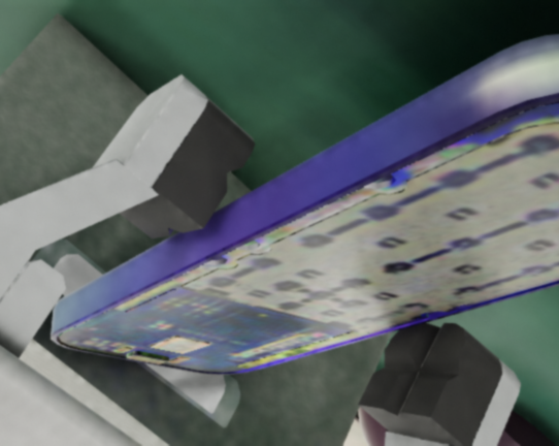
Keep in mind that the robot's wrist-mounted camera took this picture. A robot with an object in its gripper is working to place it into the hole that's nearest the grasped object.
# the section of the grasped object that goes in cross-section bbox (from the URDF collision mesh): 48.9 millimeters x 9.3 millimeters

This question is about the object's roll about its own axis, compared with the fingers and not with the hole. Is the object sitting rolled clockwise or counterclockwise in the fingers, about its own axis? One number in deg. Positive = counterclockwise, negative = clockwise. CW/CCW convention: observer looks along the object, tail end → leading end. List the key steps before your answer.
Across its leading end, its midline runs from (138, 362) to (139, 328)
Square in the fingers, that would run from (131, 359) to (145, 330)
So it's rolled about 25° counterclockwise
Answer: 25

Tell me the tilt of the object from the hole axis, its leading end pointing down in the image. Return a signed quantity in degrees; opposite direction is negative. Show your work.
Leading end at (138, 345)
50 mm back along its center line: (293, 285)
If it were straight, that would be at (276, 317)
The difference has a component of 27.4 px up in the image
At about 6.09 px/mm, that's 27.4 / 6.09 = 4.5 mm
Its tail end leans asin(4.5 / 50) = 5° that way, so its leading end points down in the image
Answer: 5

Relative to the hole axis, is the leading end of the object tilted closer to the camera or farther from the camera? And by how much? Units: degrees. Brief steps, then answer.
If it were straight, the object would be seen about 27° from end-on
It's seen about 34° from end-on
Its tail end leans 34 - 27 = 7° farther from the camera, so its leading end points closer to the camera
Answer: 7 degrees closer

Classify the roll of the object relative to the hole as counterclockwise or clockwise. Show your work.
Across its leading end, its midline runs from (138, 362) to (139, 328)
Matched to the hole, that would run from (131, 359) to (146, 331)
So it's rolled about 27° counterclockwise
Answer: Counterclockwise

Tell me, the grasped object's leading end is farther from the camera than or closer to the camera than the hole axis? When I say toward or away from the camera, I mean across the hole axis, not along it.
Closer

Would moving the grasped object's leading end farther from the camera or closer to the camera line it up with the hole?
Farther

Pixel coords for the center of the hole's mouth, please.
(141, 333)

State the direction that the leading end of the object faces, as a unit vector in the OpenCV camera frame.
[-0.55, 0.32, 0.77]

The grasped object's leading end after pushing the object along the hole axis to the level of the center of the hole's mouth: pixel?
(134, 346)
